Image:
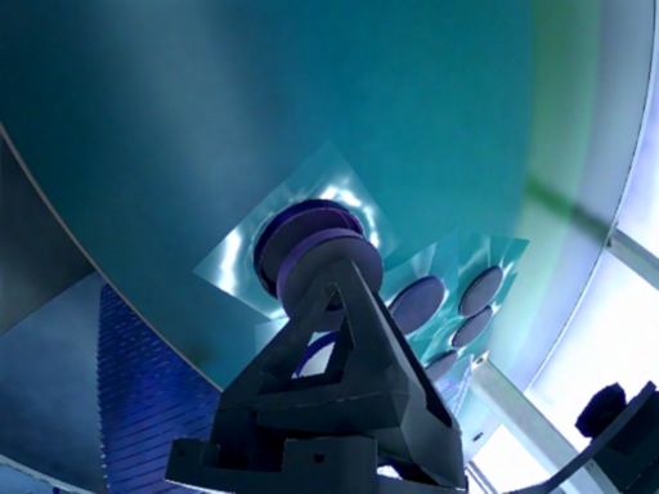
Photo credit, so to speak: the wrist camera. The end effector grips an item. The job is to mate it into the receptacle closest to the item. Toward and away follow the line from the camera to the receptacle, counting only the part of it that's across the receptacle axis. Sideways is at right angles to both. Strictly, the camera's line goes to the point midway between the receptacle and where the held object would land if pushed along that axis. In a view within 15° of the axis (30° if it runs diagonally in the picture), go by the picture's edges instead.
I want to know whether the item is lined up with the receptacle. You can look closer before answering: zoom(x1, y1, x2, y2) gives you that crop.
zoom(220, 190, 420, 390)
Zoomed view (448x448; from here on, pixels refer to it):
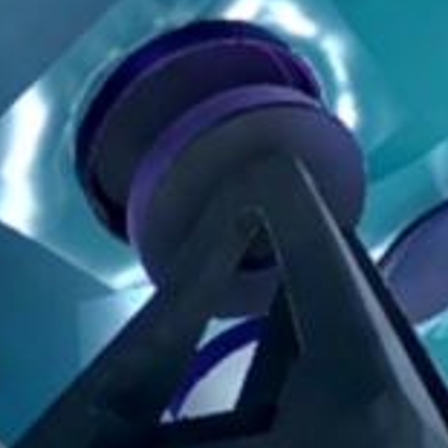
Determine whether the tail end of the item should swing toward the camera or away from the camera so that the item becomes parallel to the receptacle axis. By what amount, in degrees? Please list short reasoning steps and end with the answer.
Leading end at (240, 194)
10 mm back along its center line: (258, 216)
If it were straight, that would be at (260, 221)
The difference has a component of 4.8 px toward the camera
At about 2.92 px/mm, that's 4.8 / 2.92 = 1.6 mm
Its tail end leans asin(1.6 / 10) = 9° that way, so its leading end points away from the camera
Final answer: away, 9°
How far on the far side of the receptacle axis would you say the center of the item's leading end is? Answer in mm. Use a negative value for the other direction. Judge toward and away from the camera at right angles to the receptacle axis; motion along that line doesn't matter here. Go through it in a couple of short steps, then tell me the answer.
Leading end at (240, 194), receptacle at (211, 154)
Gap along the axis ≈ 11.3 mm
Pushed straight in, it lands at (219, 166)
Its miss has a component of 14.1 px away from the camera
Scale that way ≈ 3.0 px/mm
Offset = 14.1 / 3.0 = 4.7 mm
Final answer: 4.7
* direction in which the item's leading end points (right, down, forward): [-0.42, -0.40, 0.82]
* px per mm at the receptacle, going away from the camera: 3.1
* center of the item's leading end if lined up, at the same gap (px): (232, 182)
